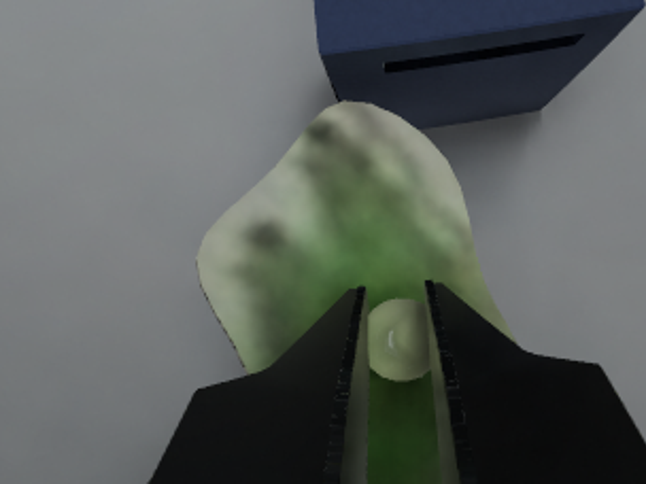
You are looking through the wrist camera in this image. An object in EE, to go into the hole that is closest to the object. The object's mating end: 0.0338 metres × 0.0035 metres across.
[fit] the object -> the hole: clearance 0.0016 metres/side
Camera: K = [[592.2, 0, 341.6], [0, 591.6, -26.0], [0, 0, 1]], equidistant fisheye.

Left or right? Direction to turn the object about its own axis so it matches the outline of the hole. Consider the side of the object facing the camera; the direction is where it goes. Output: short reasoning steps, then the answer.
Across its leading end, its midline runs from (324, 104) to (382, 107)
Matched to the hole, that would run from (323, 109) to (384, 102)
So it's rolled about 24° right
Answer: left
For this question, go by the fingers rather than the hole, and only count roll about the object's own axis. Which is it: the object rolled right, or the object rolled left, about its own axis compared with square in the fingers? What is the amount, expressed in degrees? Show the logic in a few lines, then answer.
Across its leading end, its midline runs from (324, 104) to (382, 107)
Square in the fingers, that would run from (323, 109) to (384, 102)
So it's rolled about 24° right
Answer: 24 degrees right
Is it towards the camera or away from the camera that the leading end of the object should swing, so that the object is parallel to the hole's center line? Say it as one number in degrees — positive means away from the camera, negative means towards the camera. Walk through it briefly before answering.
If it were straight, the object would be seen about 77° from end-on
It's seen about 65° from end-on
Its back end leans 77 - 65 = 12° towards the camera, so its leading end points away from the camera
Answer: -12
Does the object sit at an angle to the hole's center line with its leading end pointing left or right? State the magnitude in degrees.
1 degree left
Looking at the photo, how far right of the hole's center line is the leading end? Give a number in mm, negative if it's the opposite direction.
-24.0
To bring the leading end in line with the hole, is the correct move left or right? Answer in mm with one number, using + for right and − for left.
24.0
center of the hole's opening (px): (485, 54)
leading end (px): (353, 106)
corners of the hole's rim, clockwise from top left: (383, 63), (586, 32), (576, 44), (384, 73)
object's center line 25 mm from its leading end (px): (369, 249)
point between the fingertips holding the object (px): (396, 294)
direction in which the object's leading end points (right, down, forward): [-0.09, -0.78, 0.62]
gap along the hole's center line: 6.5 mm
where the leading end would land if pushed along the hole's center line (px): (349, 70)
